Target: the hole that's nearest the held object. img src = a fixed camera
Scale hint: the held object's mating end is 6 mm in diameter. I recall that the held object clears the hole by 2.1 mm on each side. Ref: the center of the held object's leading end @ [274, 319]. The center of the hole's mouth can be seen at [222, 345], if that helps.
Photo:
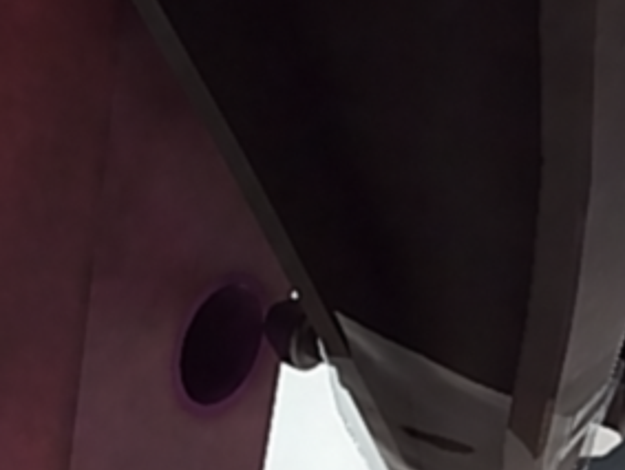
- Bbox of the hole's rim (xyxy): [180, 283, 262, 405]
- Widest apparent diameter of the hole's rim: 126 px
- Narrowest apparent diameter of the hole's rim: 74 px
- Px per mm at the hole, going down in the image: 12.4
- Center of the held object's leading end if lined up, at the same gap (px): [242, 353]
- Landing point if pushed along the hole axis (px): [254, 311]

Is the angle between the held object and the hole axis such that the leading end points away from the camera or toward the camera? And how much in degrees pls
Away, 0.7°

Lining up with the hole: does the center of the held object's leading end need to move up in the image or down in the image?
Down

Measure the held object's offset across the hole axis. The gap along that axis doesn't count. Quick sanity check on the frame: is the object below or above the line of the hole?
Above

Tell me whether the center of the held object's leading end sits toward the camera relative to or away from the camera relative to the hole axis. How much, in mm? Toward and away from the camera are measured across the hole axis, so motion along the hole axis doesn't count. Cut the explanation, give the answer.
Away, 2.5 mm

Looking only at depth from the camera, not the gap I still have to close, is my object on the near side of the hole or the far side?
It's on the far side.
